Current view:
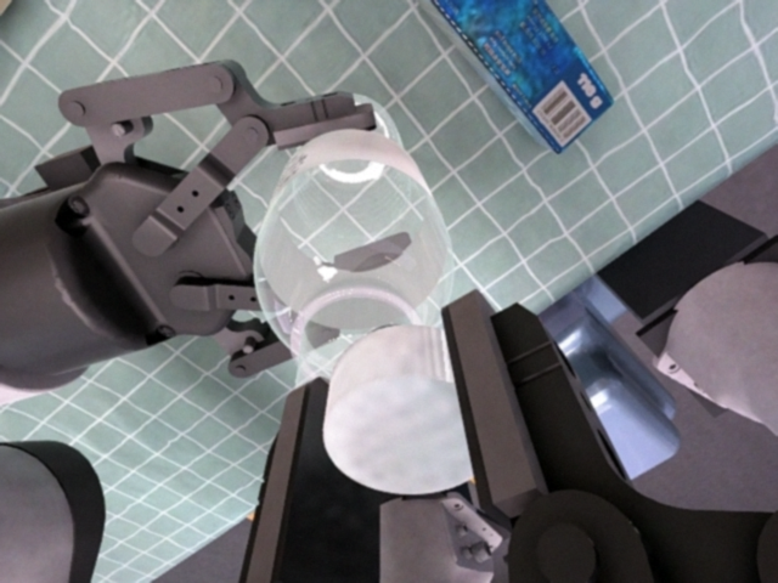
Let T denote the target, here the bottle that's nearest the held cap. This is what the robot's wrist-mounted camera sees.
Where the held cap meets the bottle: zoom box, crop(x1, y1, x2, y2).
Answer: crop(180, 153, 610, 583)
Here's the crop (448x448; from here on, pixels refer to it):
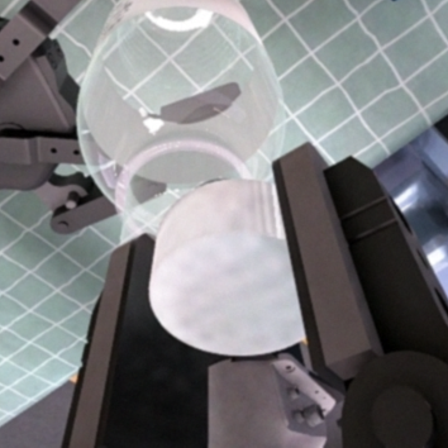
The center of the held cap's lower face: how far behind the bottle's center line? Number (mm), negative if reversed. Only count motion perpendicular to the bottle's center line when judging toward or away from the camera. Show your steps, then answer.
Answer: Leading end at (239, 242), bottle at (187, 242)
Gap along the axis ≈ 4.2 mm
Pushed straight on, it lands at (236, 227)
Its miss has a component of 9.8 px toward the viewer
Scale that way ≈ 3.83 px/mm
Offset = 9.8 / 3.83 = 2.6 mm
Answer: -2.6
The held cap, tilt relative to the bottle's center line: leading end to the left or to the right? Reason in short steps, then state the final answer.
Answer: Leading end at (239, 242)
10 mm back along its center line: (240, 286)
If it were straight, that would be at (246, 284)
The difference has a component of 5.7 px to the left
At about 5.97 px/mm, that's 5.7 / 5.97 = 1.0 mm
Its rear end leans asin(1.0 / 10) = 6° that way, so its leading end points to the right
Answer: right
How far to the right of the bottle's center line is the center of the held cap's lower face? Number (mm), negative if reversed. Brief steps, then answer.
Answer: Leading end at (239, 242), bottle at (187, 242)
Gap along the axis ≈ 4.2 mm
Pushed straight on, it lands at (236, 227)
Its miss has a component of 50.0 px to the right
Scale that way ≈ 5.13 px/mm
Offset = 50.0 / 5.13 = 9.7 mm
Answer: 9.7
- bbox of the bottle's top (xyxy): [120, 189, 253, 288]
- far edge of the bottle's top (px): (194, 288)
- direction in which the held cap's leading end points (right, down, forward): [0.02, -0.55, 0.84]
